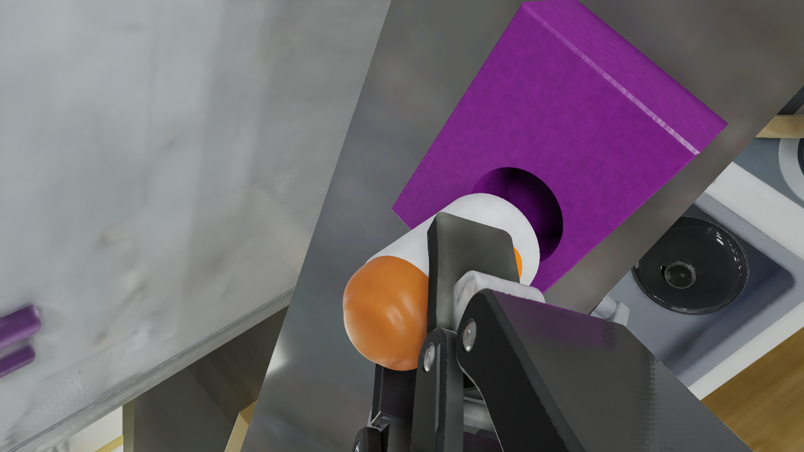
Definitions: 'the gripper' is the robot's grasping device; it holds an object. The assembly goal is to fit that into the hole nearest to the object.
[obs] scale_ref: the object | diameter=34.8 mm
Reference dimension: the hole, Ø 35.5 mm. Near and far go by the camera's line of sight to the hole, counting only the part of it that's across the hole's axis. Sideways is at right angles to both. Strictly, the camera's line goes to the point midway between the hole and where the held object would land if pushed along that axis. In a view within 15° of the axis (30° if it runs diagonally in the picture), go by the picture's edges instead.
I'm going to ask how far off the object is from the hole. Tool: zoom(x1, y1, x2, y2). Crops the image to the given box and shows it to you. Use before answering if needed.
zoom(350, 90, 650, 390)
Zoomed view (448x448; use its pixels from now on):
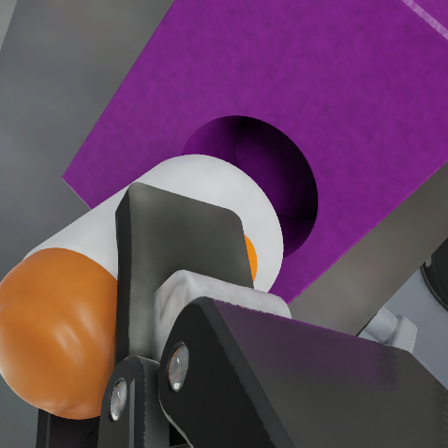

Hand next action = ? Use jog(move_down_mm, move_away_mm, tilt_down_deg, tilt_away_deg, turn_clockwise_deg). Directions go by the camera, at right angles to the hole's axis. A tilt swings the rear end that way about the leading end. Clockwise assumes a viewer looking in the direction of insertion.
jog(-2.9, 0.8, -1, 0, 0)
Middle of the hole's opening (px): (243, 191)
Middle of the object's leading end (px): (211, 228)
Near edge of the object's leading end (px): (267, 191)
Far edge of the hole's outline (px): (193, 225)
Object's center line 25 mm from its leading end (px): (145, 276)
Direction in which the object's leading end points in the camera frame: [0.61, -0.34, 0.71]
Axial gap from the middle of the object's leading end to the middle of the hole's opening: 19.1 mm
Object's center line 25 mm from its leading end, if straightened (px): (145, 275)
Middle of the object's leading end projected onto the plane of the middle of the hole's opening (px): (253, 199)
